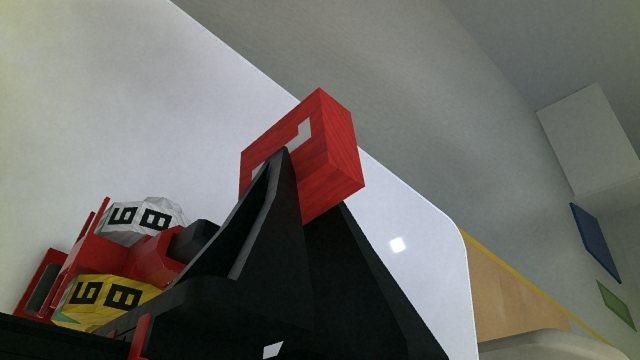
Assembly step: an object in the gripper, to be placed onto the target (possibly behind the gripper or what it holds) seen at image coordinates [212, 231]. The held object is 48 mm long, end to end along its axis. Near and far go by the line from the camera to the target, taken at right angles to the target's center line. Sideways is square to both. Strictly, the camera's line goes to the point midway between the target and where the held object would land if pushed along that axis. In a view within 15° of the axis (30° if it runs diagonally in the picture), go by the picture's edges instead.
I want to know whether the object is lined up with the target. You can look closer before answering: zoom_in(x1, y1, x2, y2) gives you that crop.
zoom_in(170, 120, 350, 300)
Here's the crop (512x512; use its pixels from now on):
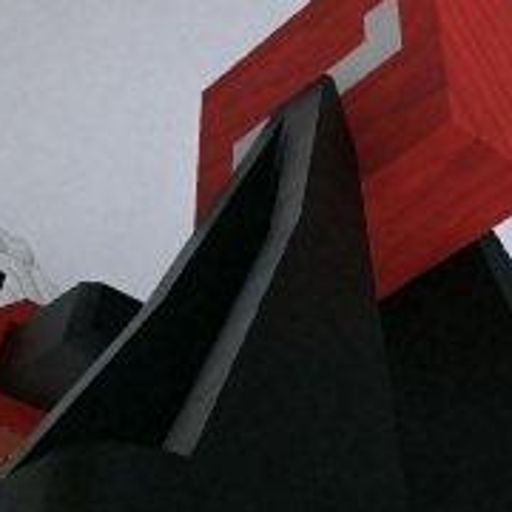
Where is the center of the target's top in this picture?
(120, 316)
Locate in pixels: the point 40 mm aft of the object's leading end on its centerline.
(442, 73)
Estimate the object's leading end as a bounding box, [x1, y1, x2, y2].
[188, 91, 295, 354]
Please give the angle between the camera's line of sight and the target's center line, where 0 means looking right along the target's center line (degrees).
36°
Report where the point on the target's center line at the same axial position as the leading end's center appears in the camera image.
(229, 249)
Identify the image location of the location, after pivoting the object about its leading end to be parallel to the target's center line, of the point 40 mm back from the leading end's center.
(429, 101)
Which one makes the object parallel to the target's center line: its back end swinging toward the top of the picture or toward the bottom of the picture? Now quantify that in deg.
down, 3°
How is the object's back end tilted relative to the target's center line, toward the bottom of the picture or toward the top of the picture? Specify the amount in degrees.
up, 3°
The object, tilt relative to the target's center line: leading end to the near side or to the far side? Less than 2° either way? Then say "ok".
near side
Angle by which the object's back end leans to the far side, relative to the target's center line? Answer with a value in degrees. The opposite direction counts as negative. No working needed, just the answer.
9
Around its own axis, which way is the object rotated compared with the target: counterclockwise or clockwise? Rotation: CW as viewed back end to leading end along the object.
counterclockwise
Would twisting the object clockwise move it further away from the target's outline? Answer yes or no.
No
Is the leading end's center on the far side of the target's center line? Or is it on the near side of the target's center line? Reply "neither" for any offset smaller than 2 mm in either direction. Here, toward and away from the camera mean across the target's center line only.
far side
